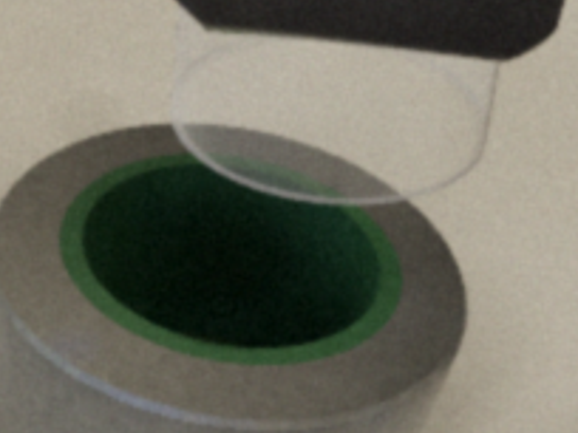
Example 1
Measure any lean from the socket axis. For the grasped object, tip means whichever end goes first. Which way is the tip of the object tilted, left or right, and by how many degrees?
Right, 7 degrees
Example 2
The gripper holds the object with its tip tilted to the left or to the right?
The tip is tilted to the right.
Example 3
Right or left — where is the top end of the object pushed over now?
It is pushed over to the left.
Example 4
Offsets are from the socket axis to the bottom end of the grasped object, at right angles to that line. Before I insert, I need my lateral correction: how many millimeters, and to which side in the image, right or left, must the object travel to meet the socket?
4.9 mm, left
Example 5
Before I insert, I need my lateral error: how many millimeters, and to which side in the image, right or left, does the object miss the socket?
4.9 mm, right
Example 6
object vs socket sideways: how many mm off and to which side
4.9 mm, right
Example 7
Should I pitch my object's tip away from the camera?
No.
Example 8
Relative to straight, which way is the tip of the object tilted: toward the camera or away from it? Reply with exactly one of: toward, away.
away
